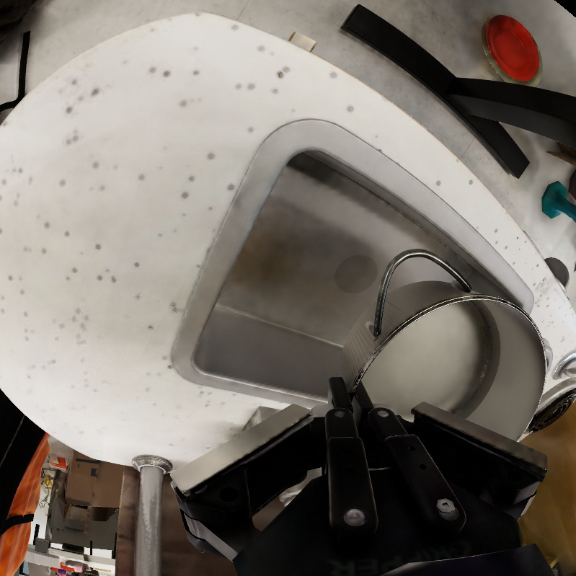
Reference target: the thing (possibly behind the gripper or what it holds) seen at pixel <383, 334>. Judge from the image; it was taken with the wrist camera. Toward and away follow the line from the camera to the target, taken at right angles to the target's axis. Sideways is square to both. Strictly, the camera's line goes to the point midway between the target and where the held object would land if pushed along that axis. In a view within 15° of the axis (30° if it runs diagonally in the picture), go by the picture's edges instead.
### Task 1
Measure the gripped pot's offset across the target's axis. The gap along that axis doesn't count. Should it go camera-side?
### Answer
Yes.
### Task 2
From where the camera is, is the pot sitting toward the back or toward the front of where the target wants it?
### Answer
back
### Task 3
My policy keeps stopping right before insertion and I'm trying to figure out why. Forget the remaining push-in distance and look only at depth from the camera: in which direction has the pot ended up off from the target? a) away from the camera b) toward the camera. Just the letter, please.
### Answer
a
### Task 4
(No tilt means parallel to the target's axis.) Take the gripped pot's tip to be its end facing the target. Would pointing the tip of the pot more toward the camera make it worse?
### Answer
No
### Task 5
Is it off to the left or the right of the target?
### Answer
right
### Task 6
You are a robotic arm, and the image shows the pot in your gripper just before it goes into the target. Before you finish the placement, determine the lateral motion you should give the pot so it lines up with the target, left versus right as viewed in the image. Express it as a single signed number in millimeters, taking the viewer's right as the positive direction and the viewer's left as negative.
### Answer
-13.5 mm
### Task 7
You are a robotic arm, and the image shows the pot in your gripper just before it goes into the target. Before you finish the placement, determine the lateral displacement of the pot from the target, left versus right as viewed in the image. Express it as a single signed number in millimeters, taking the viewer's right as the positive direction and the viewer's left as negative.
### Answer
+13.5 mm
